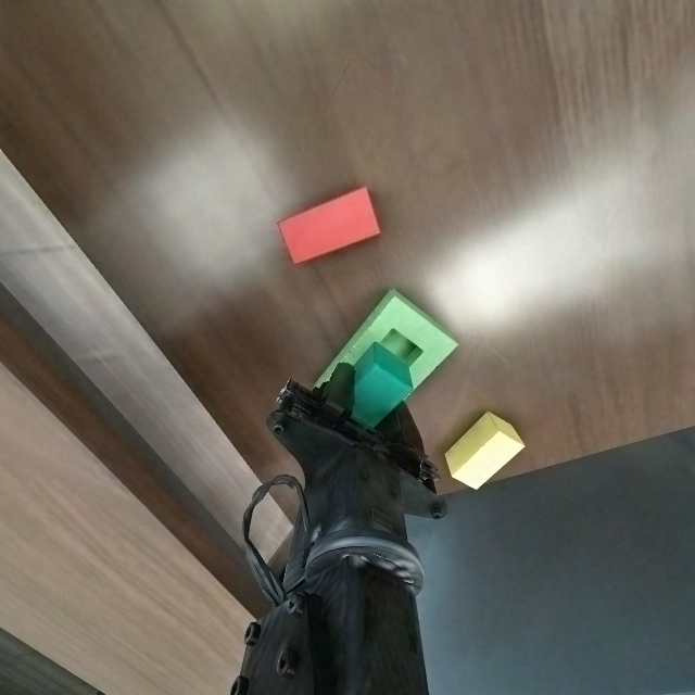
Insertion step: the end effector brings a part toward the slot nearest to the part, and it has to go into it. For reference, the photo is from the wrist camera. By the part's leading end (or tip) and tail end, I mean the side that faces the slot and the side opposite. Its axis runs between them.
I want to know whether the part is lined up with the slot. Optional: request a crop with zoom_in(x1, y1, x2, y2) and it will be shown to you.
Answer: zoom_in(270, 310, 460, 500)
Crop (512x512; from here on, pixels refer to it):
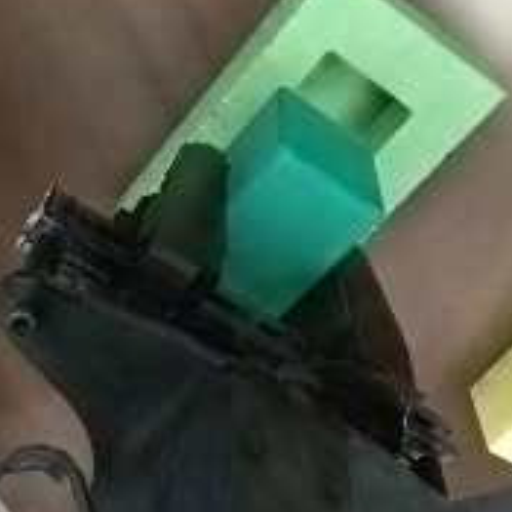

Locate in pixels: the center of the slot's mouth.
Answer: [301, 160]

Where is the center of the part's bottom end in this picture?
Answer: [253, 196]

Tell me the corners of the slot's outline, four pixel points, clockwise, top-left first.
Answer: [329, 48], [415, 111], [276, 260], [194, 206]

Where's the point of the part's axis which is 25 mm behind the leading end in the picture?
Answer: [250, 258]

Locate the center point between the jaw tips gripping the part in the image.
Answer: [252, 218]

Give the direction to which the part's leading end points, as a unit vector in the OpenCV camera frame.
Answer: [0.07, -0.46, 0.88]

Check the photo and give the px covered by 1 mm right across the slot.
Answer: 3.6

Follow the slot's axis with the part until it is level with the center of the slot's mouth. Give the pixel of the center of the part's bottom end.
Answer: [254, 156]

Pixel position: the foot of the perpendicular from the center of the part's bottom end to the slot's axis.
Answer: [304, 201]

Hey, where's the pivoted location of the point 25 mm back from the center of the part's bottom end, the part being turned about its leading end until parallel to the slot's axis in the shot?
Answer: [251, 251]

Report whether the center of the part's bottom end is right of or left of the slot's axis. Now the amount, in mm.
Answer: Left, 13.1 mm

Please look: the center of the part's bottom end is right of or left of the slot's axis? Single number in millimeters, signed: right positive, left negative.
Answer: -13.1

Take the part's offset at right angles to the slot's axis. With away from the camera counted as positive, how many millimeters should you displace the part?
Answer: 1.7 mm

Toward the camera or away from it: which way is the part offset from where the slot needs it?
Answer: Toward

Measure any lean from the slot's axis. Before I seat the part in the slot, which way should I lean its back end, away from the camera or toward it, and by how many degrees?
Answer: Toward the camera, by 4.3 degrees.

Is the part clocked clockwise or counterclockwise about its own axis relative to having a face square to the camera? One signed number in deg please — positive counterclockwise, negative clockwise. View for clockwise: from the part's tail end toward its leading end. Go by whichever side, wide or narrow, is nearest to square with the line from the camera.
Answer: -35.1
